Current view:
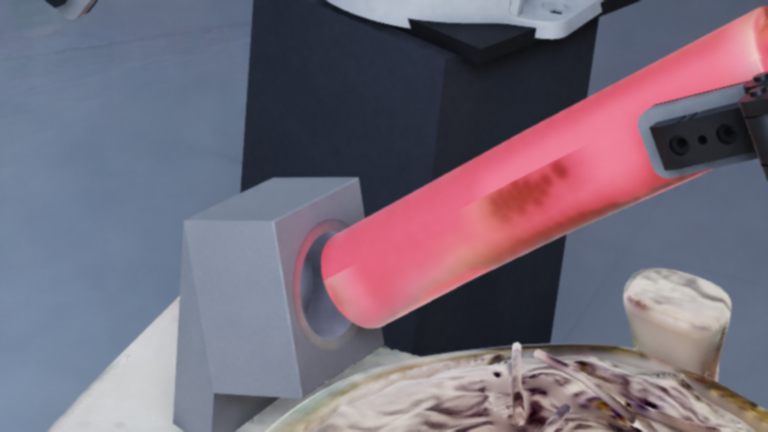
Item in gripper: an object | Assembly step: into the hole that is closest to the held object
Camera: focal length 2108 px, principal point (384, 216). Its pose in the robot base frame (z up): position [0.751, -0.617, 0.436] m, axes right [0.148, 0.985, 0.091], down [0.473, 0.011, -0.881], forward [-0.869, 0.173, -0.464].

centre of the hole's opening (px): (331, 285)
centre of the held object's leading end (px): (357, 281)
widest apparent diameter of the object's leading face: 103 px
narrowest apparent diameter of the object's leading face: 66 px
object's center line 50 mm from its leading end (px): (458, 228)
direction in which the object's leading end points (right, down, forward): [-0.70, 0.38, 0.61]
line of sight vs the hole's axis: 56 degrees
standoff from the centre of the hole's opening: 8.7 mm
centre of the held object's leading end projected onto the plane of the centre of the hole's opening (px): (337, 281)

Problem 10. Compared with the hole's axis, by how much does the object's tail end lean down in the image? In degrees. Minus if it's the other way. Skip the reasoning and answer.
-22

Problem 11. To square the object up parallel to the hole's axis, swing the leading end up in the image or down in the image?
up

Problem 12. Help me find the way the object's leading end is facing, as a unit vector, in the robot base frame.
[-0.45, -0.58, -0.68]

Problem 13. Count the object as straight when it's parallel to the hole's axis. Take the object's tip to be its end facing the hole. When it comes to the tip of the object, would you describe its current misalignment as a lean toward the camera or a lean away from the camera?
Away

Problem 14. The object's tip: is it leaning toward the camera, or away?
away

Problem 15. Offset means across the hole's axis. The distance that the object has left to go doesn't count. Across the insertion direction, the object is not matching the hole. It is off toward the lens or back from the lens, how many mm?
Back from the lens, 3.4 mm.

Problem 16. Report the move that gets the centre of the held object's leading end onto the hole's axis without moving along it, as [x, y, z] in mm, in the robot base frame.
[3.0, -2.3, -0.2]
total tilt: 24 degrees
